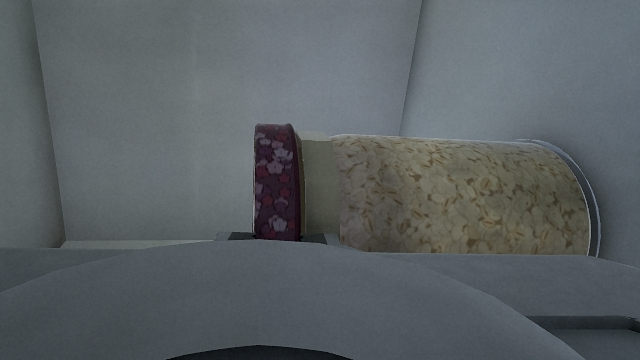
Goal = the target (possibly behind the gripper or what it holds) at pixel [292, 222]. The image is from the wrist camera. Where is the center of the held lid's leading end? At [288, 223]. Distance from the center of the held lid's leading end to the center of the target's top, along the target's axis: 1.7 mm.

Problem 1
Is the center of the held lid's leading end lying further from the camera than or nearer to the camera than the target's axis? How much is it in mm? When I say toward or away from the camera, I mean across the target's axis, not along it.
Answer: Unclear from this view: probably between 6.0 mm nearer and 12.0 mm further. I'd look again from closer, or from another side.
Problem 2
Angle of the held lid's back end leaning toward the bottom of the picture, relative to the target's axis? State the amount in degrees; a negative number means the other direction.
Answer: +1
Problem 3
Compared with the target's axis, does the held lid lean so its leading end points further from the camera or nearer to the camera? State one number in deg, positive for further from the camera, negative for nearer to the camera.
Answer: -1
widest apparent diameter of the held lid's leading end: 206 px
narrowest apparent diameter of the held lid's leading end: 21 px
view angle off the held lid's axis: 84°
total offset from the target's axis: 0.6 mm
